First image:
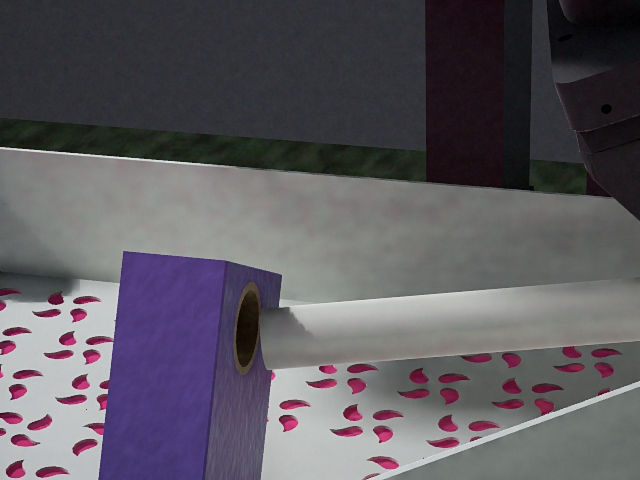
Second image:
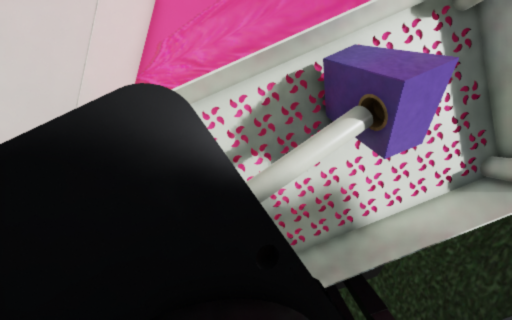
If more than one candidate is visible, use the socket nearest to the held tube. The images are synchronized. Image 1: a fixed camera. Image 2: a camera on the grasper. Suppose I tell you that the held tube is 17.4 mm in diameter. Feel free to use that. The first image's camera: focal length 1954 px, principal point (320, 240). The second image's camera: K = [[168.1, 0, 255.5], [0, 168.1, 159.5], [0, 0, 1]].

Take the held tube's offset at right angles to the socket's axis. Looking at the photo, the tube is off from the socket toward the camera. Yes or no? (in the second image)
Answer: No

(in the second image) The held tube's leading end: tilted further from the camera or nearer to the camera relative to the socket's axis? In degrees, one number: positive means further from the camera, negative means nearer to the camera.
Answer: 4

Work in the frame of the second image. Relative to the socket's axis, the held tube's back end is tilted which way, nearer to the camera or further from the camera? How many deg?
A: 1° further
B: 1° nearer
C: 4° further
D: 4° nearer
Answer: D

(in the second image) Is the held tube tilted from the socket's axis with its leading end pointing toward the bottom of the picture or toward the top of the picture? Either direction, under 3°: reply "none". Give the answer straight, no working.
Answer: Up

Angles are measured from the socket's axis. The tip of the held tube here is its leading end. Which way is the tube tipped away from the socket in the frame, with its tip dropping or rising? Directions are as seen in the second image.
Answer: rising
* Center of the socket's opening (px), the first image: (247, 328)
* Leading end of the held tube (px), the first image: (265, 339)
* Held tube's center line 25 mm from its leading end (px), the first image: (353, 332)
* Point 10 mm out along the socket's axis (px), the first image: (281, 332)
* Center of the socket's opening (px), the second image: (371, 112)
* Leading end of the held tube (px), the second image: (362, 116)
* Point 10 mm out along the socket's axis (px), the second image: (358, 118)
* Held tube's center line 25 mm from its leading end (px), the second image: (333, 136)
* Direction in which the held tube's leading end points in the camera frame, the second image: [0.82, -0.57, 0.04]
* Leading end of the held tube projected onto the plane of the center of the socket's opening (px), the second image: (368, 113)
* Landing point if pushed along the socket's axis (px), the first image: (248, 337)
